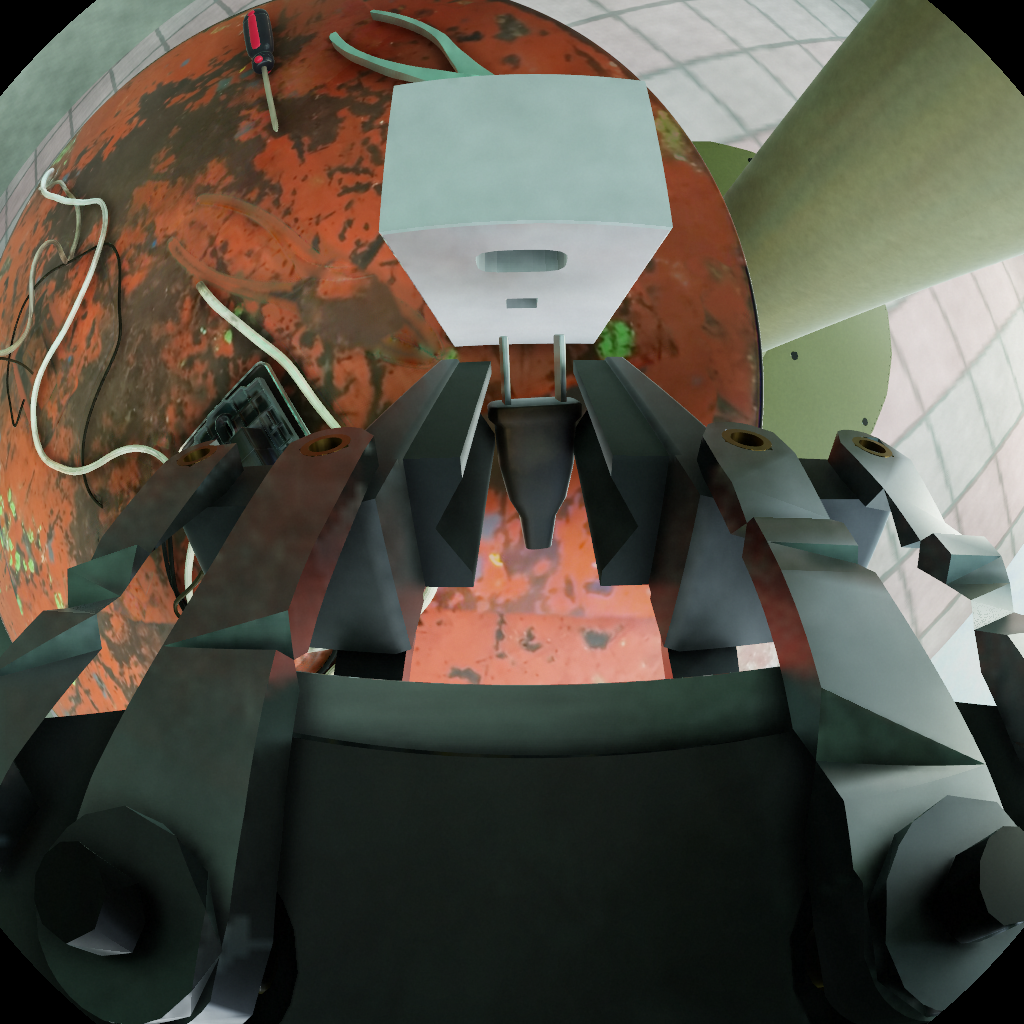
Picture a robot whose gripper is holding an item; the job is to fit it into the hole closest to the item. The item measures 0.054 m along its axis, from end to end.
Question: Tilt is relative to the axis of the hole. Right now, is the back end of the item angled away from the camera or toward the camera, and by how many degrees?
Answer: Away from the camera, 15 degrees
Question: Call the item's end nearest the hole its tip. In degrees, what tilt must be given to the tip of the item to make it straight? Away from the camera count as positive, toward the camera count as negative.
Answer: +15°
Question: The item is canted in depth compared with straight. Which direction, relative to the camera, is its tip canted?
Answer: Toward the camera
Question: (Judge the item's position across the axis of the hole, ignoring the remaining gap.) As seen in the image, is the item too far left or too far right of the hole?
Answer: Too far right
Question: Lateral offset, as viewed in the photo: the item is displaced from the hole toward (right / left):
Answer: Right
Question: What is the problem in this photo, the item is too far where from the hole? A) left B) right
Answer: B
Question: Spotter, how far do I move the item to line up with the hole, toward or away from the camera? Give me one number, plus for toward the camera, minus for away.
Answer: -4 mm
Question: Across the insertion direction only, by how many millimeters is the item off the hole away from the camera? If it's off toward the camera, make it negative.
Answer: -4 mm
